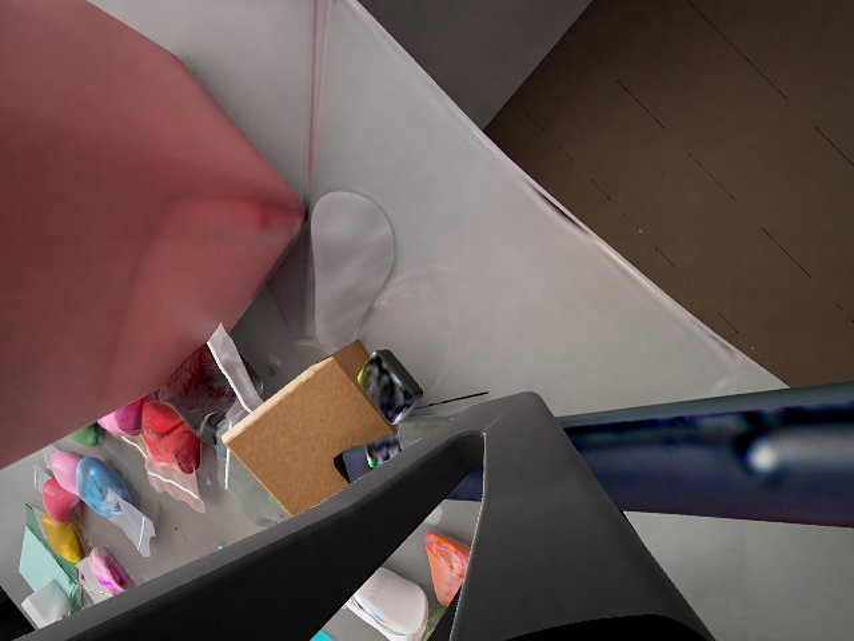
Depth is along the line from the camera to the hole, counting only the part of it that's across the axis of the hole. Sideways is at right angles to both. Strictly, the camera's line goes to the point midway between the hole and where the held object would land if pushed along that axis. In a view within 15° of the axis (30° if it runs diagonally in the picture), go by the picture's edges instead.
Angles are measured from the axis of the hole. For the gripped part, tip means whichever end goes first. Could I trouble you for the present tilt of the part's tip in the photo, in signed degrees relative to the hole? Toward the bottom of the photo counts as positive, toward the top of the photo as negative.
+10°
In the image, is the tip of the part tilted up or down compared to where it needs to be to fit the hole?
down
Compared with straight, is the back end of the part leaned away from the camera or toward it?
Away from the camera
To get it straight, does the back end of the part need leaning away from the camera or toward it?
Toward the camera
